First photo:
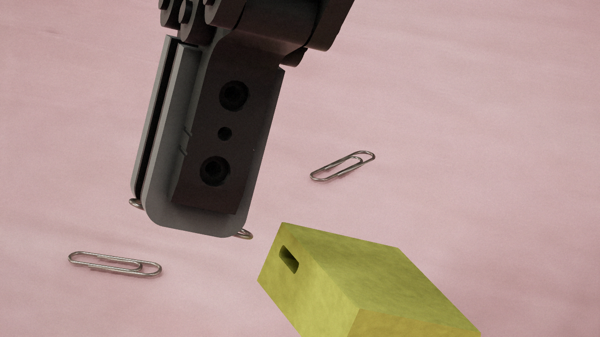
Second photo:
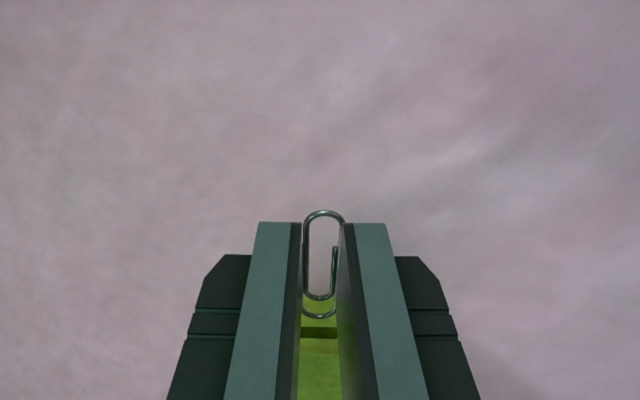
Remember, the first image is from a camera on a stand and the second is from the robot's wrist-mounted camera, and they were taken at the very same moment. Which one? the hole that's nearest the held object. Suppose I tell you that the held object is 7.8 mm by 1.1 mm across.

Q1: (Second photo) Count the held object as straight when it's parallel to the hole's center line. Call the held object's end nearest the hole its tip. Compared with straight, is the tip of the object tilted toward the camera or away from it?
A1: The tip is tilted 4° away from the camera.
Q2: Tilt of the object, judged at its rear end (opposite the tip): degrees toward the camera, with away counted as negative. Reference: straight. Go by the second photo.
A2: 4°
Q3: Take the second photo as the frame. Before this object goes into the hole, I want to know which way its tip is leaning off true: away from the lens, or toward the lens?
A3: Away from the lens
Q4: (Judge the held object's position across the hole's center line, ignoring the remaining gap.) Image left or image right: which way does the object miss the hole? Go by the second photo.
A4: Image right
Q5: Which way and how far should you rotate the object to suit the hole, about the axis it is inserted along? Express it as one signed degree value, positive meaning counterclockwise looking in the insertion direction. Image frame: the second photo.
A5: -9°
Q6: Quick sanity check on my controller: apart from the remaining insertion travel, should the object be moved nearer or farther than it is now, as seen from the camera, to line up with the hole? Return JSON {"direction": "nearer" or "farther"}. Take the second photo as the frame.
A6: {"direction": "farther"}
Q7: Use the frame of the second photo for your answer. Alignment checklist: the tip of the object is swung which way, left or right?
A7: left
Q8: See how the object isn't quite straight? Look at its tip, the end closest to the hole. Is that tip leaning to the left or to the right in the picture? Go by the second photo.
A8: Left
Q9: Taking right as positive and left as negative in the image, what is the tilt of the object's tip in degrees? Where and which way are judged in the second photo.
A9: -12°
